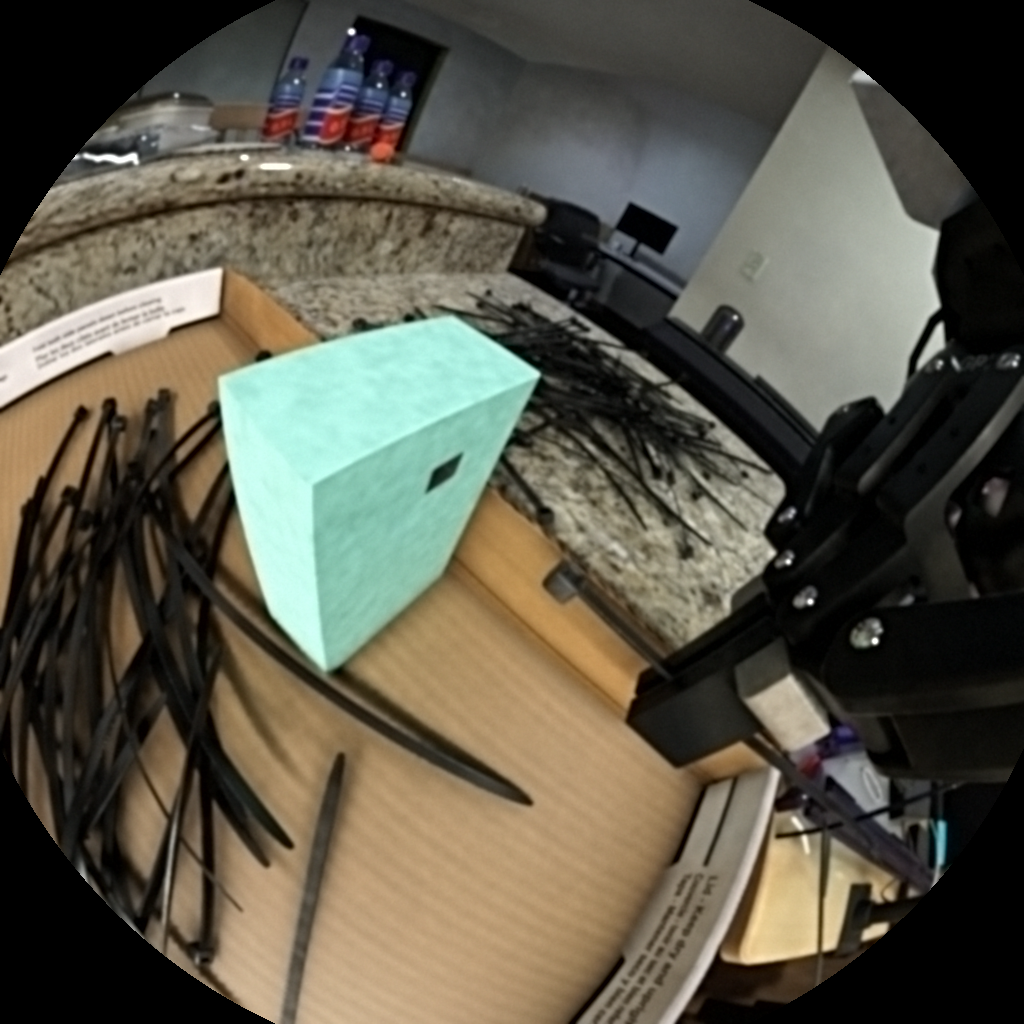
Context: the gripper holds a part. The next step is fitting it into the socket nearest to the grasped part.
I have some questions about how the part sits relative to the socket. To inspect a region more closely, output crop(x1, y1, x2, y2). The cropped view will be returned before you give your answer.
crop(340, 330, 700, 690)
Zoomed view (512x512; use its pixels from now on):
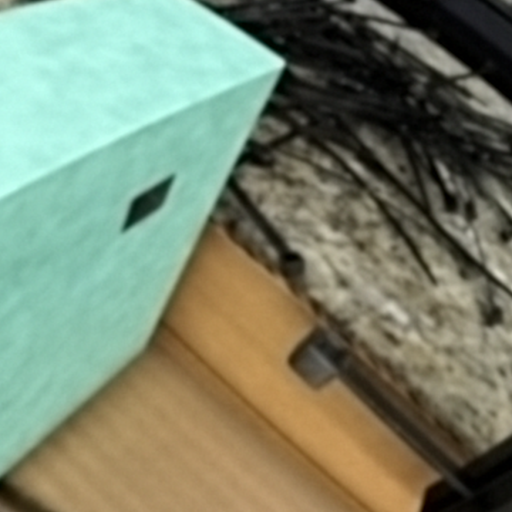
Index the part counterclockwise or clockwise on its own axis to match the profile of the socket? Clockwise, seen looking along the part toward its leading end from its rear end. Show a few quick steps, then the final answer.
Across its leading end, its midline runs from [290, 350] to [312, 329]
Matched to the socket, that would run from [292, 348] to [310, 331]
So it's rolled about 16° clockwise
Answer: counterclockwise
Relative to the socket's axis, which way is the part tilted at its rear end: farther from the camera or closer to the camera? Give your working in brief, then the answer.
Leading end at [301, 340]
30 mm back along its center line: [444, 471]
If it were straight, that would be at [453, 465]
The difference has a component of 2.7 px farther from the camera
At about 2.34 px/mm, that's 2.7 / 2.34 = 1.2 mm
Its rear end leans asin(1.2 / 30) = 2° that way, so its leading end points closer to the camera
Answer: farther
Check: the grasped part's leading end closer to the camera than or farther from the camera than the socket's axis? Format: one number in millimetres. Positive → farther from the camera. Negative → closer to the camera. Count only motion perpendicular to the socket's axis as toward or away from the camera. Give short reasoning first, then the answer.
Leading end at [301, 340], socket at [148, 203]
Gap along the axis ≈ 29.7 mm
Pushed straight in, it lands at [150, 213]
Its miss has a component of 7.5 px farther from the camera
Scale that way ≈ 2.22 px/mm
Offset = 7.5 / 2.22 = 3.4 mm
Answer: 3.4
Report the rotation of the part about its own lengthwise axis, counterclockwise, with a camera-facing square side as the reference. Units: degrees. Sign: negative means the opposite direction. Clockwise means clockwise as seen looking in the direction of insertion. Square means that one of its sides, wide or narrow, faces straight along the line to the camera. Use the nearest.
32
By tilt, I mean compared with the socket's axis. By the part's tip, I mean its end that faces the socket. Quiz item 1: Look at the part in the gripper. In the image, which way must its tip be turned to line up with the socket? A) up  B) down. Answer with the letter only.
B
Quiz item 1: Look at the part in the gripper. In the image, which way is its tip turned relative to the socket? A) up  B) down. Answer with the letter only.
A
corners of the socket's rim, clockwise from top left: [133, 199], [175, 173], [162, 206], [121, 233]
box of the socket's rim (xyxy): [121, 173, 175, 233]
